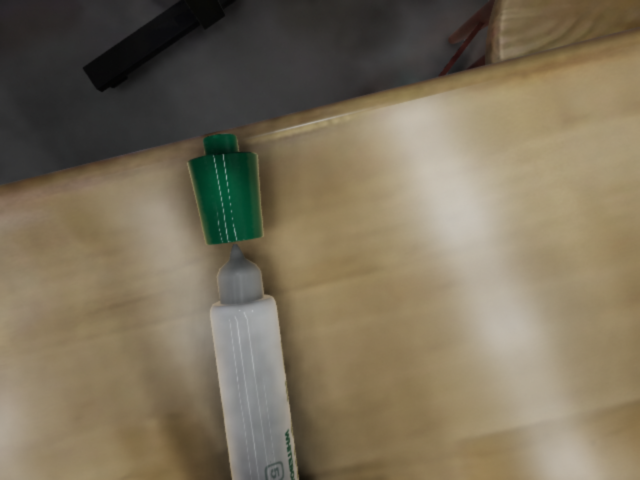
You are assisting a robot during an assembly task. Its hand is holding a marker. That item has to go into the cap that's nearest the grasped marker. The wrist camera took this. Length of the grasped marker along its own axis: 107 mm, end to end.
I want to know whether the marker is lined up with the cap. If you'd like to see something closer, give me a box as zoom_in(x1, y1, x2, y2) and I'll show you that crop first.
zoom_in(90, 160, 320, 390)
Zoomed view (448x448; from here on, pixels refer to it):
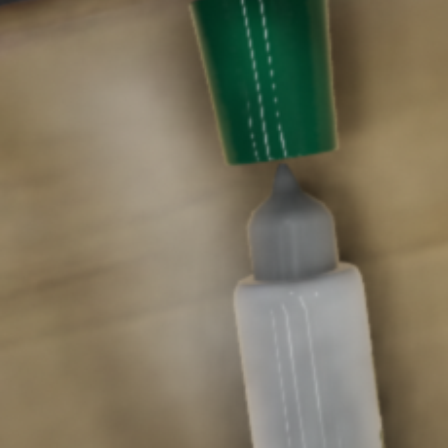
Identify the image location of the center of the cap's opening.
(282, 157)
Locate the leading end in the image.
(282, 163)
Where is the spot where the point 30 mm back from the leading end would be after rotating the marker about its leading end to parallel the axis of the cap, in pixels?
(314, 378)
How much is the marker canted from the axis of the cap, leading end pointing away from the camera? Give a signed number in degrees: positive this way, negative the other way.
1
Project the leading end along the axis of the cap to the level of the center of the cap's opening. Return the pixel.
(281, 157)
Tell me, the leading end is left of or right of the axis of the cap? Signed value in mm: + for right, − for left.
-0.2
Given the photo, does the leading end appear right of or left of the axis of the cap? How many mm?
left, 0.2 mm
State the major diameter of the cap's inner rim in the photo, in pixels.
103 px
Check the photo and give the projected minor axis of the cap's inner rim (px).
3 px
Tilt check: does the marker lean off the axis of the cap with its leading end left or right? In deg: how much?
right, 1°
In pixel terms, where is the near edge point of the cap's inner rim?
(283, 158)
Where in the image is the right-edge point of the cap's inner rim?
(333, 150)
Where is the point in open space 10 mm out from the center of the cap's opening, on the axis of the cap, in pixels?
(293, 230)
